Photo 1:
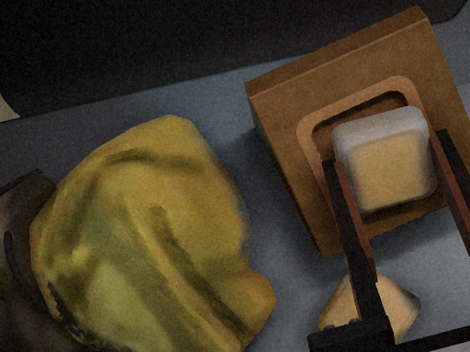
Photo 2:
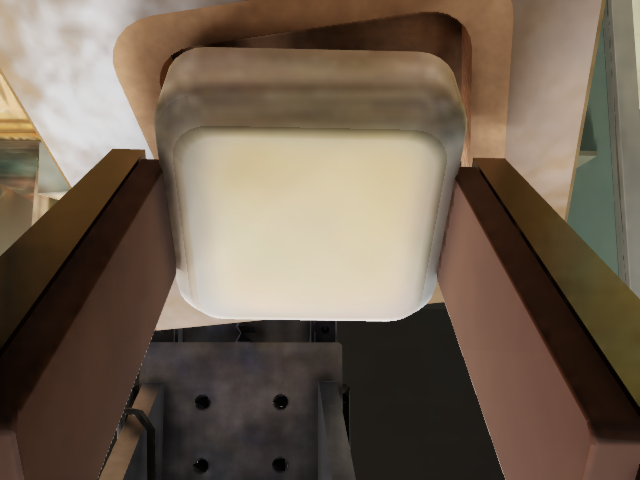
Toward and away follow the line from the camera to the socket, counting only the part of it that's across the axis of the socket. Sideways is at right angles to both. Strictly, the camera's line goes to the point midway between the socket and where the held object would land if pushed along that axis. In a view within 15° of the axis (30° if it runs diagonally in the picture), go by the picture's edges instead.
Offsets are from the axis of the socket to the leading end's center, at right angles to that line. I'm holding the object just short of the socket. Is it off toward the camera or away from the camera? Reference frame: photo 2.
It's off toward the camera.

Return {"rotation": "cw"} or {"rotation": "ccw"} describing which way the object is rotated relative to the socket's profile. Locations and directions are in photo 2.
{"rotation": "cw"}

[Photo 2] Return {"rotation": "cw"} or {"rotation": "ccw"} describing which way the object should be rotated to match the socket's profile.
{"rotation": "ccw"}

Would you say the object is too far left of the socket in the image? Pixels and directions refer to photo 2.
Yes

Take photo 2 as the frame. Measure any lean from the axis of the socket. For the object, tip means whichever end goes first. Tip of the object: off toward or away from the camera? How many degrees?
Away, 8°

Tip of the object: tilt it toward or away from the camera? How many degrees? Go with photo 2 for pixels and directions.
Toward, 8°
